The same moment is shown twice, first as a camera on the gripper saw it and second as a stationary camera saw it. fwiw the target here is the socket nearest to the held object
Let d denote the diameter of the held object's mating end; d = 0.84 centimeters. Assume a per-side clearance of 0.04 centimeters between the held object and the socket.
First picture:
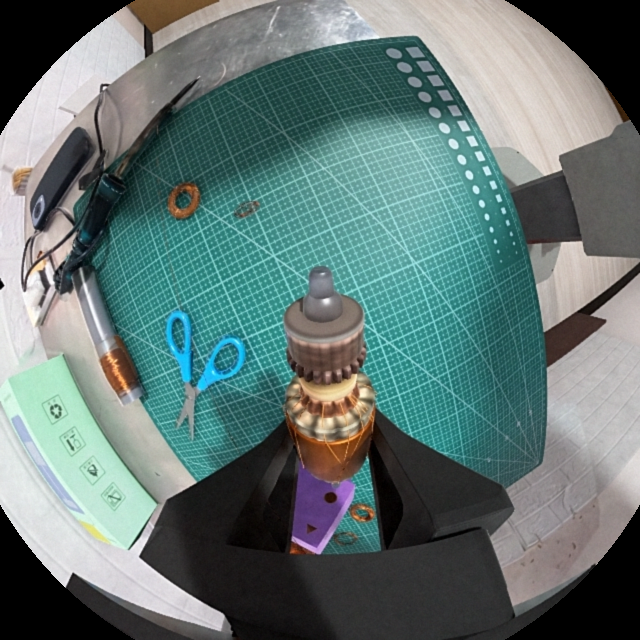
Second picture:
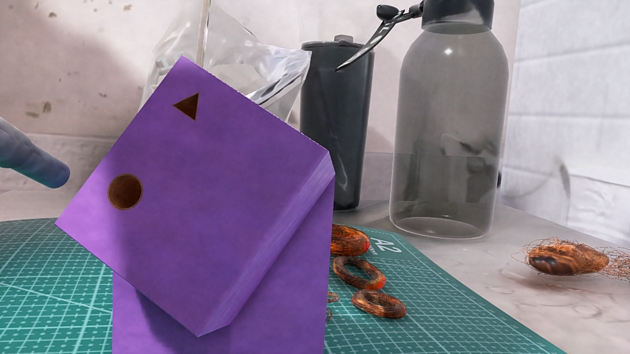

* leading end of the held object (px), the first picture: (335, 484)
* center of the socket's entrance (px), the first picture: (330, 497)
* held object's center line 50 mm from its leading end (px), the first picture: (334, 458)
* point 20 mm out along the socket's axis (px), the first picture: (330, 487)
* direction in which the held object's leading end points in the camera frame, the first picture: [0.07, 0.80, 0.59]
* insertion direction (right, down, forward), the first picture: [0.05, 0.88, 0.48]
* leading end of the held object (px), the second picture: (58, 176)
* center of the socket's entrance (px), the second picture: (125, 191)
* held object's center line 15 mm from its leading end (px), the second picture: (17, 152)
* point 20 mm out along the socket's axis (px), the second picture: (85, 178)
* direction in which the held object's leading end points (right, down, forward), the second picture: [0.06, 0.32, 0.95]
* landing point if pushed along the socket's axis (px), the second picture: (110, 192)
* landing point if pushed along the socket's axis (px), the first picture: (336, 496)
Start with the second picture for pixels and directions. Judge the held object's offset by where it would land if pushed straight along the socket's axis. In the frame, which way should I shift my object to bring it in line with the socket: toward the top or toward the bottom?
top
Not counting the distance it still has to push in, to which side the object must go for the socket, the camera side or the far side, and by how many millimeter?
To the camera side, 4 mm.
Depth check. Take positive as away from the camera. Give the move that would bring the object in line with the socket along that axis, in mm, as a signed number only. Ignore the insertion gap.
-4
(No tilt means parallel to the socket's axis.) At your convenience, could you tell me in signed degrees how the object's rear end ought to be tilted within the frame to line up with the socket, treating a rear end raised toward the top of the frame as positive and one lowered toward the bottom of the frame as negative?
-8°
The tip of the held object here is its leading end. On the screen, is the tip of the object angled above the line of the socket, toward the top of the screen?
No
